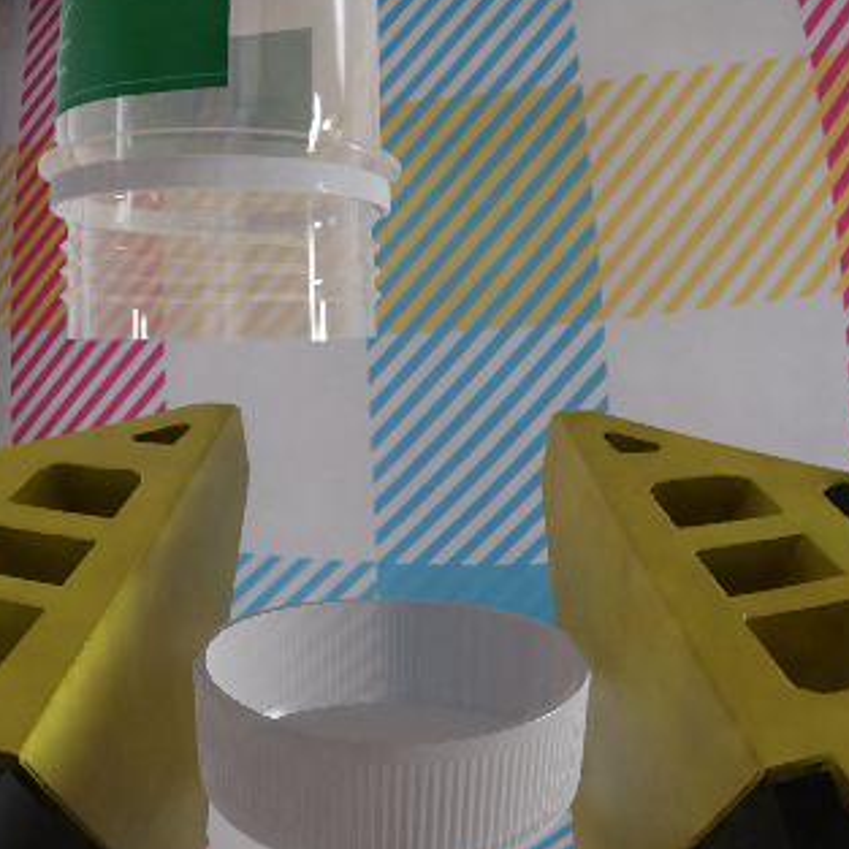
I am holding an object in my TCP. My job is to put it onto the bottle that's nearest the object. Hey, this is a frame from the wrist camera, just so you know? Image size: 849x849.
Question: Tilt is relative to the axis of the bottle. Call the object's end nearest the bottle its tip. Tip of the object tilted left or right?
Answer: Right
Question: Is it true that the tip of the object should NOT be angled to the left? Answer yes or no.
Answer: no
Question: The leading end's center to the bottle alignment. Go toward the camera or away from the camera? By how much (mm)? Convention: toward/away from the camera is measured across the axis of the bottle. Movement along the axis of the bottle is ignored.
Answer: Unclear from this view: somewhere between 11.0 mm away and 26.0 mm away. I'd look again from closer, or from another side.
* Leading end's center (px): [391, 656]
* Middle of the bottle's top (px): [221, 340]
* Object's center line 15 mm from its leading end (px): [389, 772]
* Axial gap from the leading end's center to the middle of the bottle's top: 34.4 mm
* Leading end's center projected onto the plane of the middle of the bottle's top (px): [374, 338]
